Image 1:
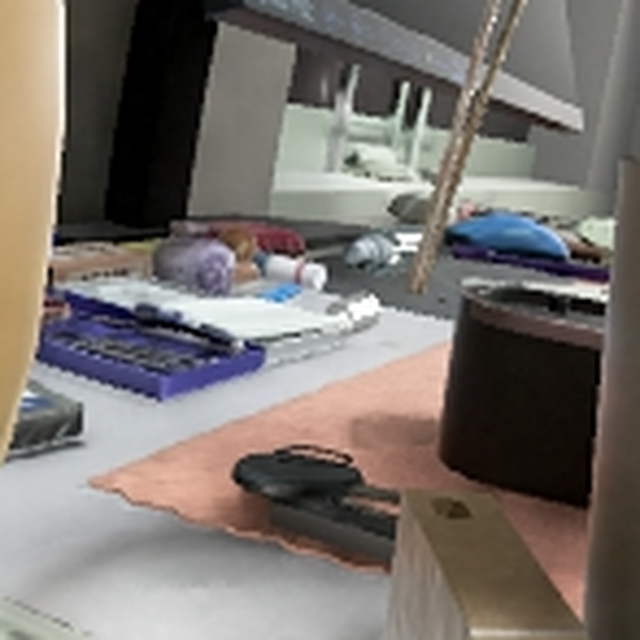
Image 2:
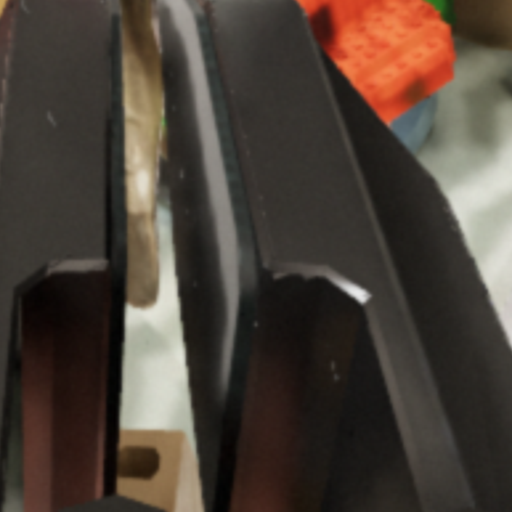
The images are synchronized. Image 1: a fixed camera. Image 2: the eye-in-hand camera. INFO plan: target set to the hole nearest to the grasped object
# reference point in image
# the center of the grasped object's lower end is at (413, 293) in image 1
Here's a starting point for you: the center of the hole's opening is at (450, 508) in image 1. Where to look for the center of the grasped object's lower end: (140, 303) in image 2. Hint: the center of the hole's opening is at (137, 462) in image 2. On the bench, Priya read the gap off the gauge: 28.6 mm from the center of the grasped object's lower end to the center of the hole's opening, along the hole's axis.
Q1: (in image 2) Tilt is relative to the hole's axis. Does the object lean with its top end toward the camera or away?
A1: toward
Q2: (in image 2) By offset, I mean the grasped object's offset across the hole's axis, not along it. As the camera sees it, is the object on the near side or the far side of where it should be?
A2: the far side
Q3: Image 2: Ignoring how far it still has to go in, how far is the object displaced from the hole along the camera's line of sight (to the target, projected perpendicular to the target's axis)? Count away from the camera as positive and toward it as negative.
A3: +3 mm
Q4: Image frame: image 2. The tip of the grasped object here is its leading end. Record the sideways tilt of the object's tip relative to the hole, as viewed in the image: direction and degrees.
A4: Left, 9°
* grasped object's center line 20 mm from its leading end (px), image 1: (453, 162)
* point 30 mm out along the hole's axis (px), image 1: (482, 301)
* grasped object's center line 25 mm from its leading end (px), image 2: (139, 219)
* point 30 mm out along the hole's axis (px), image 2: (83, 343)
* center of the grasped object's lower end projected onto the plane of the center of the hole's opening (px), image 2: (185, 416)
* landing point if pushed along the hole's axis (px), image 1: (386, 486)
